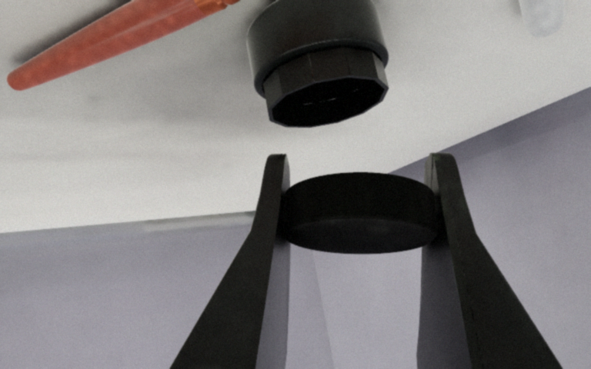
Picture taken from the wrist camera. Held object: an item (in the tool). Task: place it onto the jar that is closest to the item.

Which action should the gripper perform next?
Tilt the item's tail end 11° to the right and 11° away from the viewer, pivoting on its leading end. Move the item 3 mm to the left. Then push it straight on.

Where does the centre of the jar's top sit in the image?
(327, 104)

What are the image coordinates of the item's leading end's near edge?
(355, 170)

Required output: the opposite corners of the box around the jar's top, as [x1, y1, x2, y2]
[267, 75, 387, 127]

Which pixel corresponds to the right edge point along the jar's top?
(388, 90)

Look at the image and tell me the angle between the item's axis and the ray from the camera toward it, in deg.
71

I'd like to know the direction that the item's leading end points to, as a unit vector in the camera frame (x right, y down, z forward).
[0.04, -0.93, 0.35]

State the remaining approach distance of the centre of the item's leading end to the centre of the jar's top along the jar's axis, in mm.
34 mm

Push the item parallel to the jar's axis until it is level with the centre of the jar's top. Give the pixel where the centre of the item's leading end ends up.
(336, 103)

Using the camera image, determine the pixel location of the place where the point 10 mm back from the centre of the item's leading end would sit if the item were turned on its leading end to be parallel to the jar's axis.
(363, 229)

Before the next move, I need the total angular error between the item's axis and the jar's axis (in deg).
16
